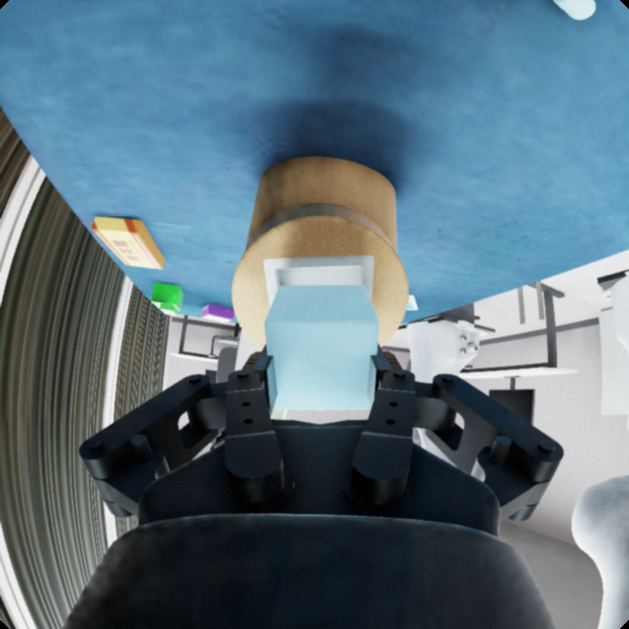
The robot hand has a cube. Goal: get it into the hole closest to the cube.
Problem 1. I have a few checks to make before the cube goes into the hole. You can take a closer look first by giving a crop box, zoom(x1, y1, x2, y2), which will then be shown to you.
zoom(210, 230, 410, 430)
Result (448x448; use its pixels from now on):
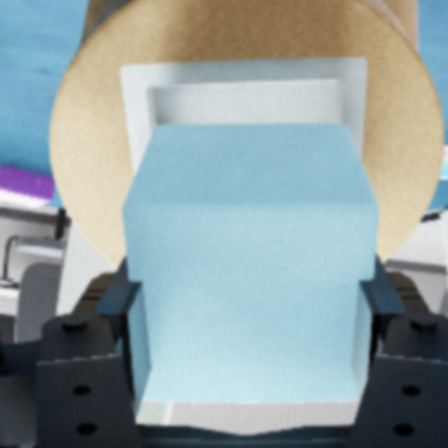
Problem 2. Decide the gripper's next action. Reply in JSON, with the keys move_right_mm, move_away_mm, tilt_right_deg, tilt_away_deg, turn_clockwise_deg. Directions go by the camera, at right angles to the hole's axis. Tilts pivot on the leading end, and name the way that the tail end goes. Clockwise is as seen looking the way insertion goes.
{"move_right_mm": -0.8, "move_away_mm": -8.9, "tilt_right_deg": 1, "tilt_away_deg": 10, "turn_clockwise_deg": -1}
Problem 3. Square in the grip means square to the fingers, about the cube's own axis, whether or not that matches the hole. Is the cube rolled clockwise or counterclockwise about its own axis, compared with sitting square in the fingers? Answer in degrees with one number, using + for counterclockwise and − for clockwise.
-0.2
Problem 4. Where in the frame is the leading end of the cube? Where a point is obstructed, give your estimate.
(251,210)
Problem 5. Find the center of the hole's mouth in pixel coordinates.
(247,166)
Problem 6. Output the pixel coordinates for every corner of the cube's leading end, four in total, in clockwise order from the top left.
(154,123), (347,122), (338,287), (165,288)
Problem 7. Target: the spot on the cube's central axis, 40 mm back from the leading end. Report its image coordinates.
(251,289)
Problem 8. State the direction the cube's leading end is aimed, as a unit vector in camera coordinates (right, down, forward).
[0.02, -0.40, 0.91]
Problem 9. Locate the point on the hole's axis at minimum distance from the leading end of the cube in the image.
(247,182)
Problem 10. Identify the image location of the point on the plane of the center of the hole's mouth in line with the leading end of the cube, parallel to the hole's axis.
(251,193)
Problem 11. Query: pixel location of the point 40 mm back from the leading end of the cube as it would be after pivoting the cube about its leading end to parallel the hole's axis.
(254,314)
